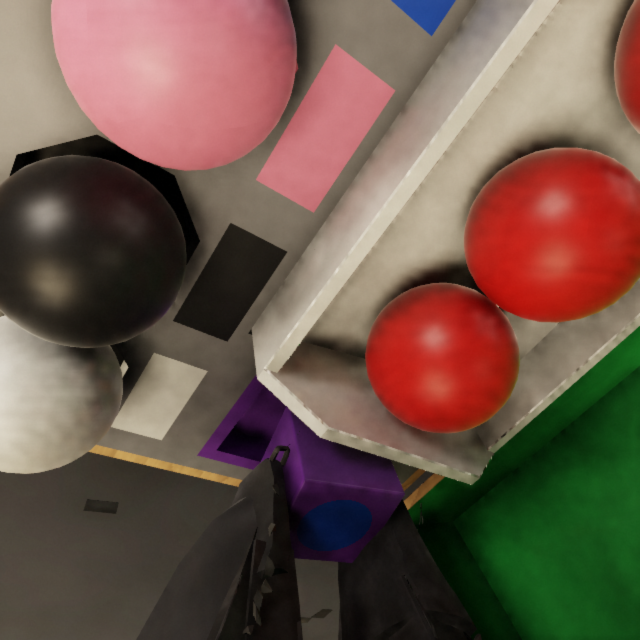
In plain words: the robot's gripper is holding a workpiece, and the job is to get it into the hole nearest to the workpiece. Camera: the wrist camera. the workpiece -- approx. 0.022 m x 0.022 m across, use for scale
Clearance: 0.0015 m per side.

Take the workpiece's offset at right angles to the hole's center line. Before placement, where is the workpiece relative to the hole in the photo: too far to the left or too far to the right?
It's too far to the right.
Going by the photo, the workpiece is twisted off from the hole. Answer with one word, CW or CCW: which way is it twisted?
CCW
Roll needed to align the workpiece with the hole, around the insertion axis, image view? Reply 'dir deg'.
cw 11.3
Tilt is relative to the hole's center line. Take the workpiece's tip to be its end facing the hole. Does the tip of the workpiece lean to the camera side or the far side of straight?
It leans to the far side, by 5.8°.
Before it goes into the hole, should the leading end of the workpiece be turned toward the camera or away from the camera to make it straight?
toward
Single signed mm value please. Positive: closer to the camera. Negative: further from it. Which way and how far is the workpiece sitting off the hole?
2
